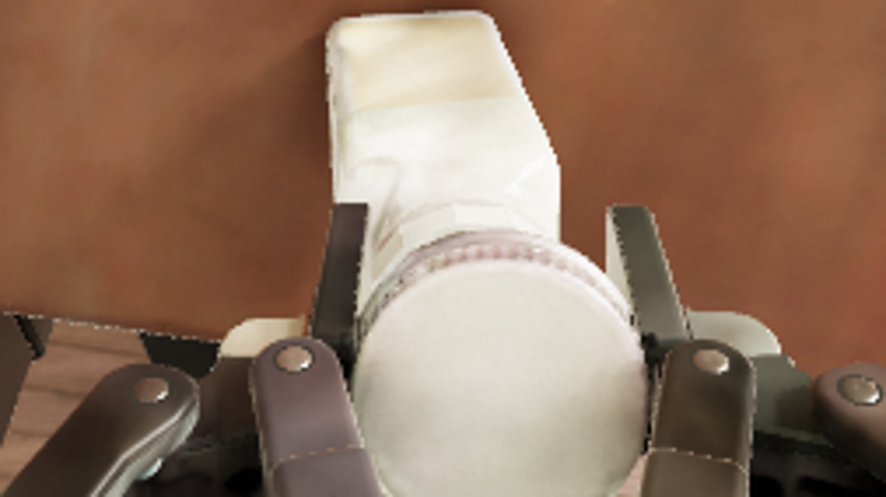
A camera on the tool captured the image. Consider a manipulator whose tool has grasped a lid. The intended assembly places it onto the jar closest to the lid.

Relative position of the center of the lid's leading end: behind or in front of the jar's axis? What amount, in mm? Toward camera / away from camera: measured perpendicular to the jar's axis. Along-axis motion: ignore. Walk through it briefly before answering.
Leading end at (495, 374), jar at (470, 315)
Gap along the axis ≈ 36.5 mm
Pushed straight on, it lands at (461, 244)
Its miss has a component of 71.2 px toward the viewer
Scale that way ≈ 4.79 px/mm
Offset = 71.2 / 4.79 = 14.9 mm
Answer: In front, 14.9 mm
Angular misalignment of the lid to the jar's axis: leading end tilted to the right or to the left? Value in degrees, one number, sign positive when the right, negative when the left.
3
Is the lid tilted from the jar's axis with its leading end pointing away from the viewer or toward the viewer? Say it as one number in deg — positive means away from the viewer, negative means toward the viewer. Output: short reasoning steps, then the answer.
Leading end at (495, 374)
10 mm back along its center line: (500, 403)
If it were straight, that would be at (507, 418)
The difference has a component of 14.7 px toward the viewer
At about 5.83 px/mm, that's 14.7 / 5.83 = 2.5 mm
Its back end leans asin(2.5 / 10) = 14° that way, so its leading end points away from the viewer
Answer: 14
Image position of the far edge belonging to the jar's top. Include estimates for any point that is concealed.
(491, 400)
